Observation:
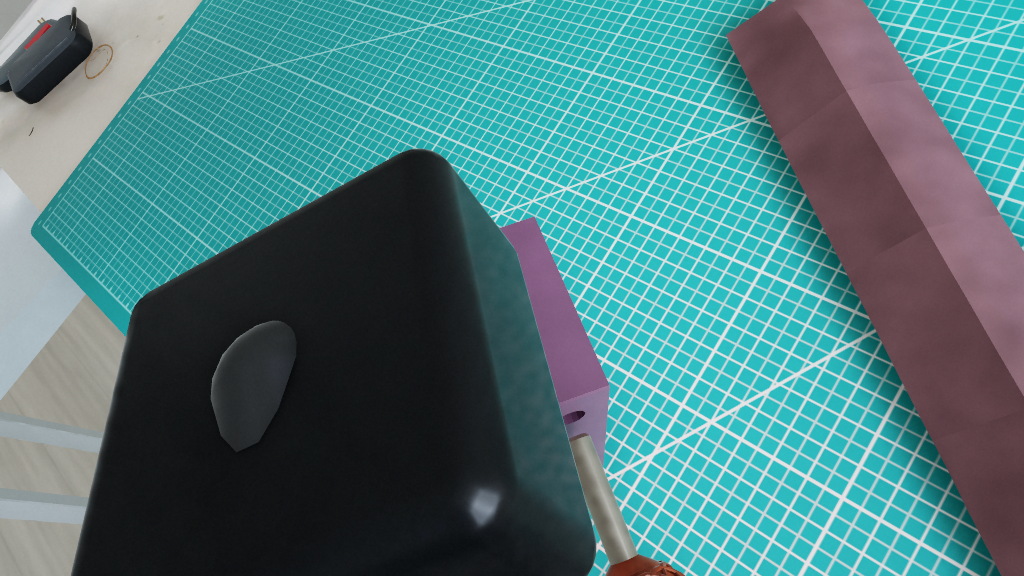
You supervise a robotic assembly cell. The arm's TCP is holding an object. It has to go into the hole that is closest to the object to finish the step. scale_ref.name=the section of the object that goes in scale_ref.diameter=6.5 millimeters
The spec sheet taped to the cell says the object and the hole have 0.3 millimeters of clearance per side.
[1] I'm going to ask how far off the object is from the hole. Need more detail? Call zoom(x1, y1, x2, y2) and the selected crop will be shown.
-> zoom(490, 360, 680, 550)
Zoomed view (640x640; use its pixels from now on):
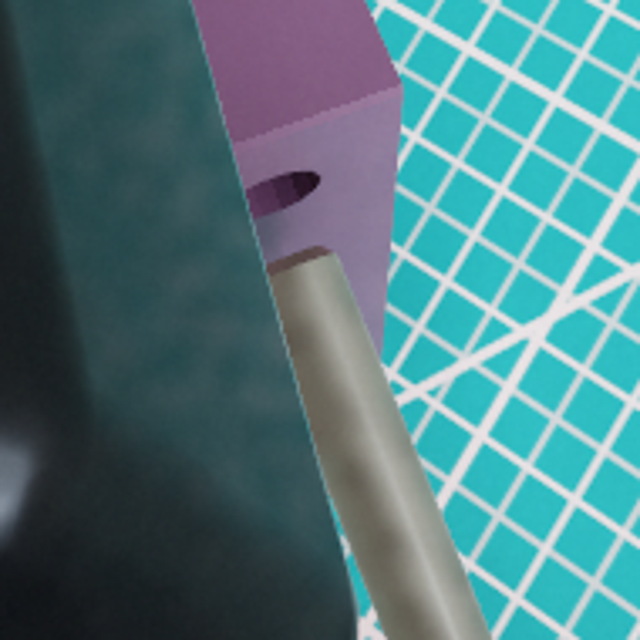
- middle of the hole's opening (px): [272, 195]
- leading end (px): [287, 258]
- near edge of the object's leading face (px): [286, 255]
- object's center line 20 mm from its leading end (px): [400, 543]
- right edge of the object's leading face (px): [331, 241]
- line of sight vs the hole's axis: 71.8°
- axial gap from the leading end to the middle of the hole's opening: 3.5 mm
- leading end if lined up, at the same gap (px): [290, 242]
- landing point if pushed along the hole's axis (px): [269, 212]
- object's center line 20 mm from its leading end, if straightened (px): [399, 539]
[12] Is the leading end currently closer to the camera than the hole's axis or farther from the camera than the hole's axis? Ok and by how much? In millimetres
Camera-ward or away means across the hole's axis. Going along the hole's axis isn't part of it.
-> farther, 3.2 mm
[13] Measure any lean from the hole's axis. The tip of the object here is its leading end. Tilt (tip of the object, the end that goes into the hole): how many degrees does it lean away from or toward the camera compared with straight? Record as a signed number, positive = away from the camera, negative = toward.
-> -12.6°
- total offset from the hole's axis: 3.3 mm
